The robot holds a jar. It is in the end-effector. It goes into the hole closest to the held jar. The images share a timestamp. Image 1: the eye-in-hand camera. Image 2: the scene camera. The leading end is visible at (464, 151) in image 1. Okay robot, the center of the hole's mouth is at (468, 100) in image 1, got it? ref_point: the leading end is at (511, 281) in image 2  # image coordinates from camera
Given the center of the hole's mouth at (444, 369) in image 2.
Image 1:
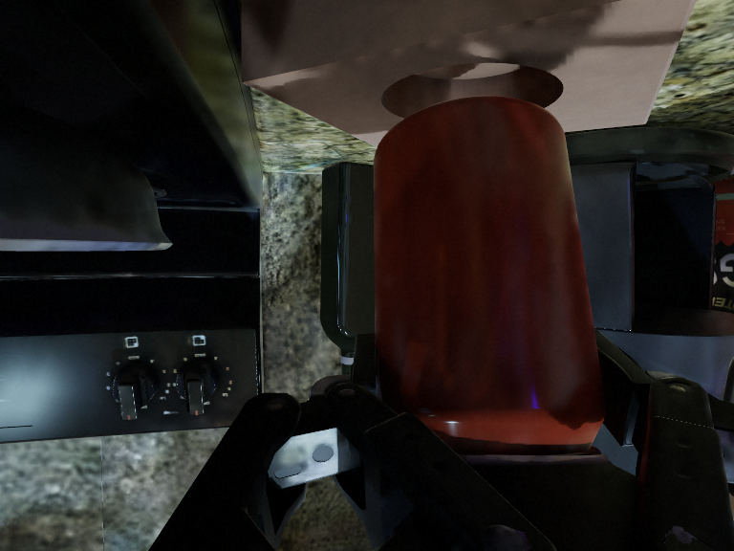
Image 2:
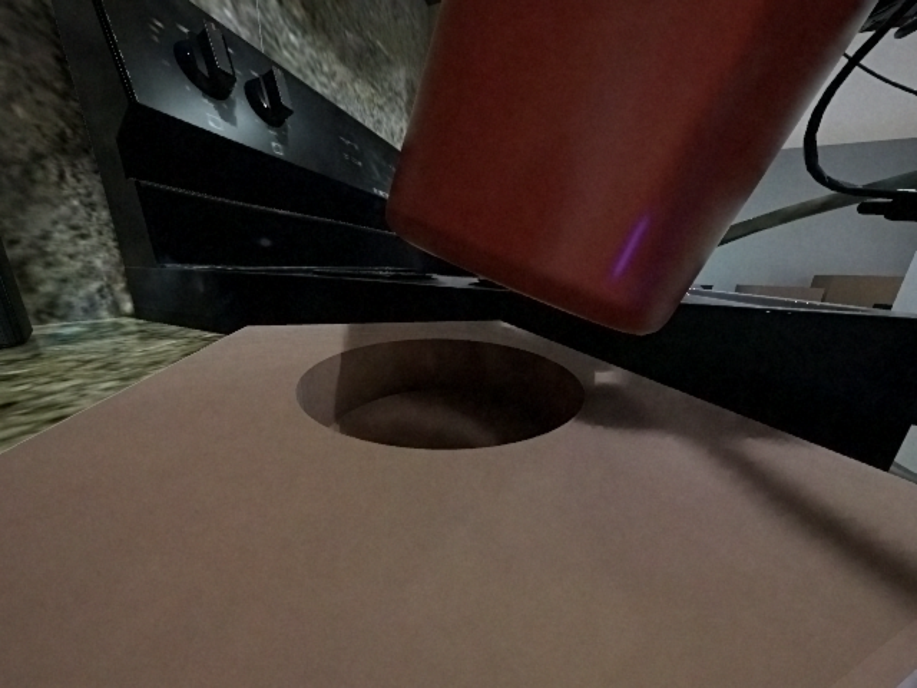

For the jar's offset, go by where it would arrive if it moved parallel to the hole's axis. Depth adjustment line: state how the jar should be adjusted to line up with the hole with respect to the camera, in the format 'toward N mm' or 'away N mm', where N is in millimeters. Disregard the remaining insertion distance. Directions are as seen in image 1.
away 17.7 mm
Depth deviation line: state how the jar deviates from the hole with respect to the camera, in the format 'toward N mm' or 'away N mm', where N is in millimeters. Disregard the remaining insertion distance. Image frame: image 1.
toward 17.7 mm
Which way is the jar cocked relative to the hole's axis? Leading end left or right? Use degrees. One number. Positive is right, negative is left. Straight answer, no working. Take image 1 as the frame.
-5.4
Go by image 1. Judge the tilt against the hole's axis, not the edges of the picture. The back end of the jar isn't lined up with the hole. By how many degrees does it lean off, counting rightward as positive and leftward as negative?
+5.4°
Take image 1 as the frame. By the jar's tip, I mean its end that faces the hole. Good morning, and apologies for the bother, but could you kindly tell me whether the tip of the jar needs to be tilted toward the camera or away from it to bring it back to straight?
Toward
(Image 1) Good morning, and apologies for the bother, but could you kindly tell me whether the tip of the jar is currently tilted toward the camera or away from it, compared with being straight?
Away
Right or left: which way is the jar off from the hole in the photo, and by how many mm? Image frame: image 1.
Left, 0.8 mm
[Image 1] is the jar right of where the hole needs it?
no
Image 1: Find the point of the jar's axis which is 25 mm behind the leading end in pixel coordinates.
(468, 209)
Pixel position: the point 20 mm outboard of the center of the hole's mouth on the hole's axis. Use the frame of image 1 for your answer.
(466, 147)
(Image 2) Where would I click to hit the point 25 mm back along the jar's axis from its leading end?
(554, 184)
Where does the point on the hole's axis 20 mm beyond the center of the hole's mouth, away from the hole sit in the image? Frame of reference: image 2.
(446, 299)
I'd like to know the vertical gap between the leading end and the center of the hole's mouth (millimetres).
25.6 mm
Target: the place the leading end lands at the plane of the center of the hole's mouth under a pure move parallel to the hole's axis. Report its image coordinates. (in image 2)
(504, 369)
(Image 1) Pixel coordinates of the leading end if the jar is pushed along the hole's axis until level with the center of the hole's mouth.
(466, 84)
